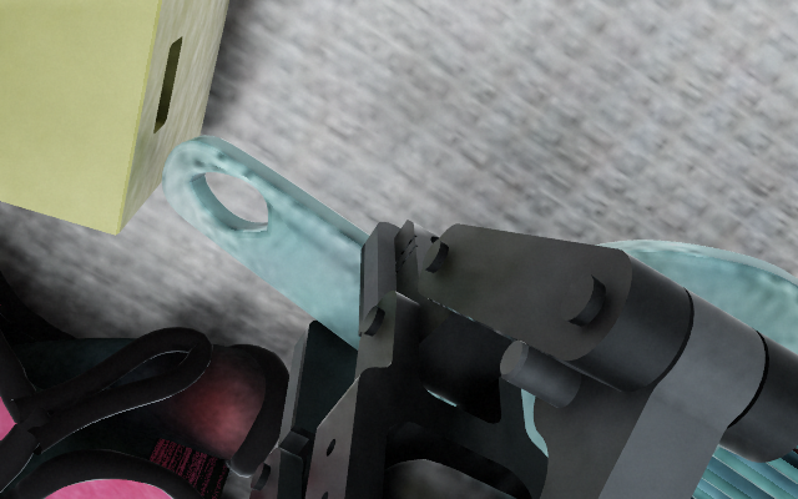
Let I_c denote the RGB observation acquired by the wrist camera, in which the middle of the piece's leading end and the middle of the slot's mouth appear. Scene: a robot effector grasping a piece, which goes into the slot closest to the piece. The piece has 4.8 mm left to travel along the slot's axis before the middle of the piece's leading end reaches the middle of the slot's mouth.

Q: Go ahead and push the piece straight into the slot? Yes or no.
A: No. Swing the piece's rear end 18 degrees toward the top of the picture and 7 degrees further from the camera, pivoting on its leading end. Move the piece 14.1 mm toward the top of the picture and 2.6 mm nearer to the camera. Then slide it straight in.
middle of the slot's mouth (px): (168, 85)
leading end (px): (174, 154)
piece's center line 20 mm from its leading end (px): (247, 207)
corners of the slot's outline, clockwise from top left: (170, 45), (183, 35), (166, 122), (152, 135)
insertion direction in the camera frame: [-0.95, -0.29, -0.08]
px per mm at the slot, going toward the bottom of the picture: 4.6
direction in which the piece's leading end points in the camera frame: [-0.81, -0.58, 0.02]
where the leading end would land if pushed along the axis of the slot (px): (152, 148)
